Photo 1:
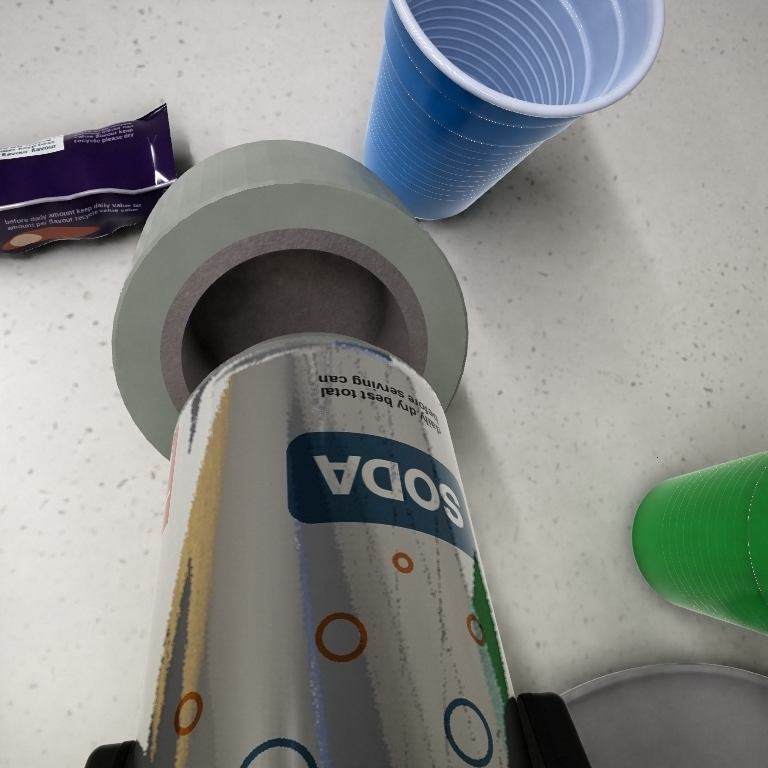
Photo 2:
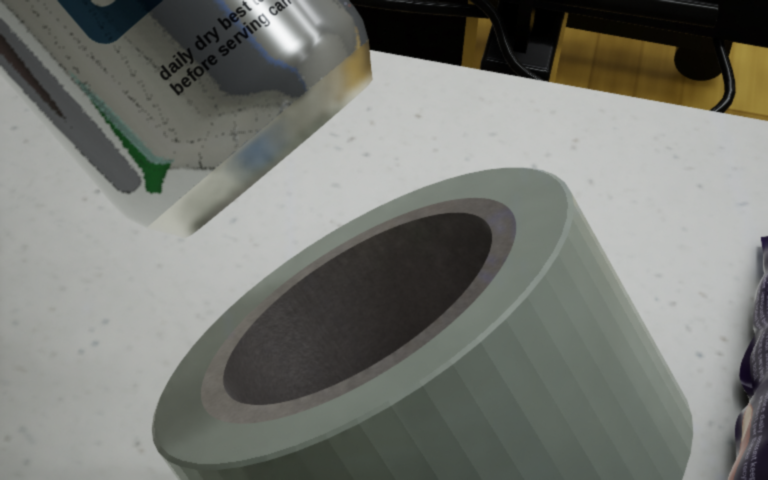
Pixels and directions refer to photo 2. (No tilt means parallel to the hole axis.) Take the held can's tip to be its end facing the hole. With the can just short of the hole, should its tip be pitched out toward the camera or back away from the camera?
Back away from the camera

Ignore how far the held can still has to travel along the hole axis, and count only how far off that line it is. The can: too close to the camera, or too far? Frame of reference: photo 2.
Too close

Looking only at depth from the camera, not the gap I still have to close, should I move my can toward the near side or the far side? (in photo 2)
Toward the far side.

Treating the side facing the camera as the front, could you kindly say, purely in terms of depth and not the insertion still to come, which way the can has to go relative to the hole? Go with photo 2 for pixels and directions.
Toward the back

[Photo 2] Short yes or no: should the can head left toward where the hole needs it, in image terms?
Yes

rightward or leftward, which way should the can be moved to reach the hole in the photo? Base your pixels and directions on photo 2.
leftward

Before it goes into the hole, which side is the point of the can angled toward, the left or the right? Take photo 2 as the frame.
It's angled toward the right.

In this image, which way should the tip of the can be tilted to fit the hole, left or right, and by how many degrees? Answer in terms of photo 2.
Left, 8 degrees

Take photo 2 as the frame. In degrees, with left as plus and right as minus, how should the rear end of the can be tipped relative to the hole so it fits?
-8°
